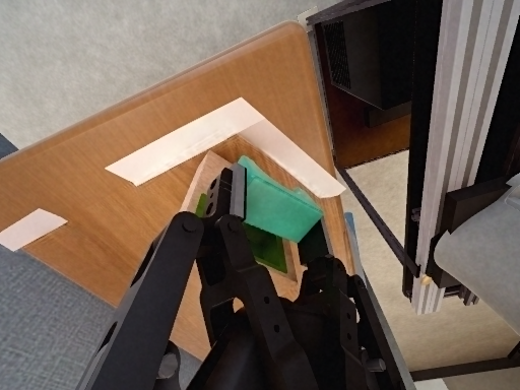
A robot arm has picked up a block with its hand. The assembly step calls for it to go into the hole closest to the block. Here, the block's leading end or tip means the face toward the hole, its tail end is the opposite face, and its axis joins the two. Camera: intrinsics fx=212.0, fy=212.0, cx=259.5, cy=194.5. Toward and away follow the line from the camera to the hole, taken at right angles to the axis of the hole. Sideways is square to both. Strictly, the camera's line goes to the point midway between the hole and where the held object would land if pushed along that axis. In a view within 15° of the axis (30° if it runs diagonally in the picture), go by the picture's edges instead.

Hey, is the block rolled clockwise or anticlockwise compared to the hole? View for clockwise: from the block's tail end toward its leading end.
anticlockwise

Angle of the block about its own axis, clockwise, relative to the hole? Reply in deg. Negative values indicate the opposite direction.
-9

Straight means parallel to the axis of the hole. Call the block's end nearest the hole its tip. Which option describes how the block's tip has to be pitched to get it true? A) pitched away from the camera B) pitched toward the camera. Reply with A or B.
A

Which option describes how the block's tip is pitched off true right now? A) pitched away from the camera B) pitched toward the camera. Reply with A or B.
B

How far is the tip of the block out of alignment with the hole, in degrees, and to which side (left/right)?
6 degrees, right

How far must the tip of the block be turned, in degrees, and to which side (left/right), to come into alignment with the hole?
6 degrees, left

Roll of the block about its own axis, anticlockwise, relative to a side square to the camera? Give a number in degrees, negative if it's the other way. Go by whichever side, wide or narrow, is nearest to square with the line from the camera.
+35

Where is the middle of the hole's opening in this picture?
x=244, y=233

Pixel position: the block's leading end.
x=259, y=217

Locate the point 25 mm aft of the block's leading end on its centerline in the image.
x=281, y=189

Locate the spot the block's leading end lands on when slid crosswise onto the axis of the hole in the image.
x=257, y=220

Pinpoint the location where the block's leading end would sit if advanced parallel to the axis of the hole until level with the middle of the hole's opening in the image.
x=246, y=230
